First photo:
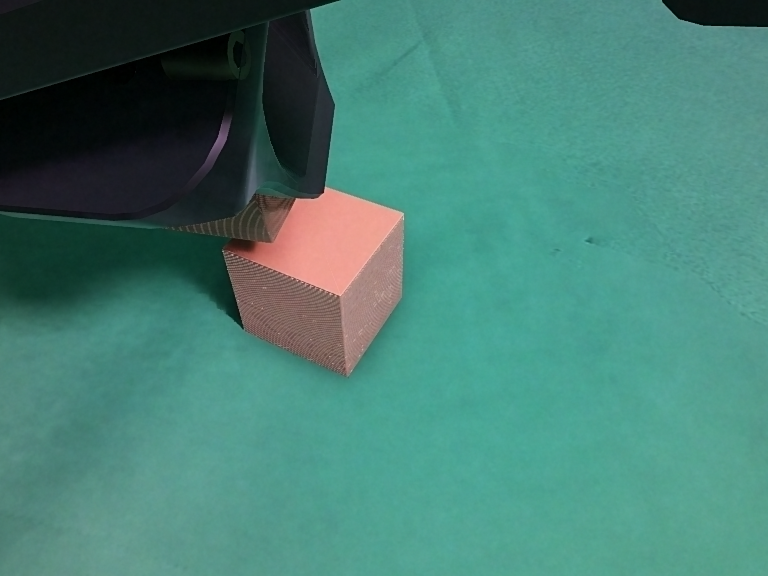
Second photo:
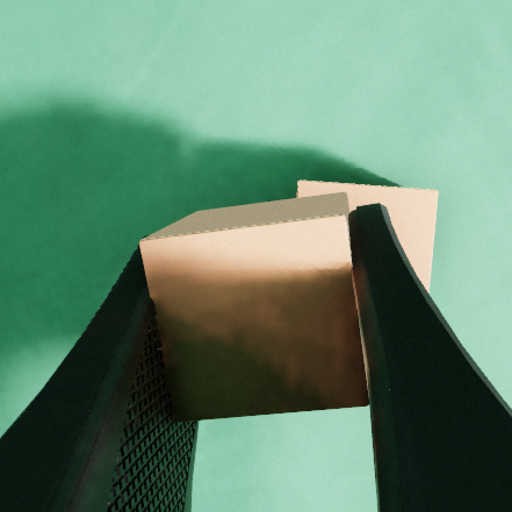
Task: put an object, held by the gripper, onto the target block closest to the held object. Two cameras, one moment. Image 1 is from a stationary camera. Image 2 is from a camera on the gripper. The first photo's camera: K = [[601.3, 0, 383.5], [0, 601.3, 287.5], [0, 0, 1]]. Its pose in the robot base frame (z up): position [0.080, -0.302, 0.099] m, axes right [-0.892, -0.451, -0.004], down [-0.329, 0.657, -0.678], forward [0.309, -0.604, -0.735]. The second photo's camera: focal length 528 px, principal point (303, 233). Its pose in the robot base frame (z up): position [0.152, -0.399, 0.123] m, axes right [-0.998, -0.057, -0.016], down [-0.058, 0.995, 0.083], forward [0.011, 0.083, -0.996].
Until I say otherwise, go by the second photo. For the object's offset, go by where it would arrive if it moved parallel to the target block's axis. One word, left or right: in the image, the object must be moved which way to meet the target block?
right
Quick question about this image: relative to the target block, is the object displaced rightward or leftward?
It's displaced leftward.
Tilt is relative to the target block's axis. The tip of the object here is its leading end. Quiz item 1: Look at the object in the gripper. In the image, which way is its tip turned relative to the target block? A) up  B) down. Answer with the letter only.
A
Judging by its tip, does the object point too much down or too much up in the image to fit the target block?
up
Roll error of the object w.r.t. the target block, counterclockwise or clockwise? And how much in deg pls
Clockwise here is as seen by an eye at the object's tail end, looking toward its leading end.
11.8° counterclockwise
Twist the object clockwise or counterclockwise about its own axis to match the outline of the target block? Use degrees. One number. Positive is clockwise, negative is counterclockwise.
11.8
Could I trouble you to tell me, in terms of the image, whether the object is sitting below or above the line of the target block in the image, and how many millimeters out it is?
Below, 3 mm
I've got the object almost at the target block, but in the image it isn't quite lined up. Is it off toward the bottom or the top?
bottom
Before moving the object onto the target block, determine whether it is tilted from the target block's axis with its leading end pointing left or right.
Right
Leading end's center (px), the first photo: (235, 187)
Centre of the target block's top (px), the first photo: (315, 229)
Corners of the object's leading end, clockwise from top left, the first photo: (203, 139), (321, 150), (273, 244), (142, 227)
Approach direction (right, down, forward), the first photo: [0.00, 0.68, 0.74]
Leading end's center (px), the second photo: (281, 272)
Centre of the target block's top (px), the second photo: (362, 252)
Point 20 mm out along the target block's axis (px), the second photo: (373, 265)
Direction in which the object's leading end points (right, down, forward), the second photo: [0.09, -0.19, 0.98]
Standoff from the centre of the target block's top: 9 mm
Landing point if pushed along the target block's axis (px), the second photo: (283, 266)
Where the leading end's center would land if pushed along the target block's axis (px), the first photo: (242, 218)
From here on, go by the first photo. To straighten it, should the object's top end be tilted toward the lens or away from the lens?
Away from the lens, 2.4 degrees.
